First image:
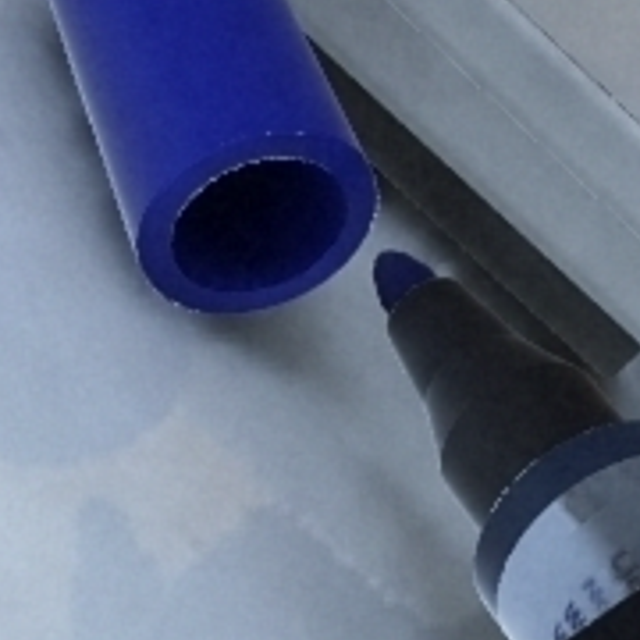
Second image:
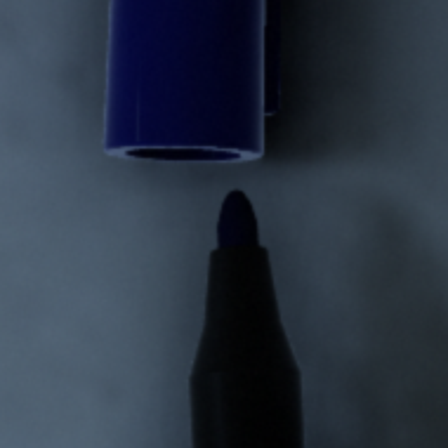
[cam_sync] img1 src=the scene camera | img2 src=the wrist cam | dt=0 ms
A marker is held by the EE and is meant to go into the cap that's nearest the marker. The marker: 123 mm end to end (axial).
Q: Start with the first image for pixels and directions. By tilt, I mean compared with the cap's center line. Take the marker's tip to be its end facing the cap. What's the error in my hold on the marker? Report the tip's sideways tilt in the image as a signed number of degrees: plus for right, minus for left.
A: -11°
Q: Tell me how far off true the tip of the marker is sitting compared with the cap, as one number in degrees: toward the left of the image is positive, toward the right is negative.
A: 11°
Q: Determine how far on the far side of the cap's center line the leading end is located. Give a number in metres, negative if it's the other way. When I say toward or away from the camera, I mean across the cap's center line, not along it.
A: 0.0036
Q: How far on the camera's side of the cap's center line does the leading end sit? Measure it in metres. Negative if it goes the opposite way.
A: -0.0036
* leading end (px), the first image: (382, 256)
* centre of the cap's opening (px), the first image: (259, 226)
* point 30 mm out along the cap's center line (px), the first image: (381, 517)
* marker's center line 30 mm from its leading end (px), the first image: (582, 515)
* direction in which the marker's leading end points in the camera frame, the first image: [-0.48, -0.60, 0.65]
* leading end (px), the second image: (235, 189)
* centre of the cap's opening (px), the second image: (183, 154)
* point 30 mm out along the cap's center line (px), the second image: (176, 412)
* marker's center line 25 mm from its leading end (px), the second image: (246, 411)
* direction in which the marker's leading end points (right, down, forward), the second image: [-0.05, -1.00, -0.02]
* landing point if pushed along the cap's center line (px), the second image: (236, 150)
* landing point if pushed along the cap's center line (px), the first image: (364, 217)
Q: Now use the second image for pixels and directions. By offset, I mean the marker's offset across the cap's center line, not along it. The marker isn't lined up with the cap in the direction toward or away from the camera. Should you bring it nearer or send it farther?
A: Farther
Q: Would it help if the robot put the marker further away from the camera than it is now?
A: Yes
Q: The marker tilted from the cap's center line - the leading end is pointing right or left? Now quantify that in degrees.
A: left, 5°
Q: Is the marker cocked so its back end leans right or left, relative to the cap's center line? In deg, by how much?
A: right, 5°
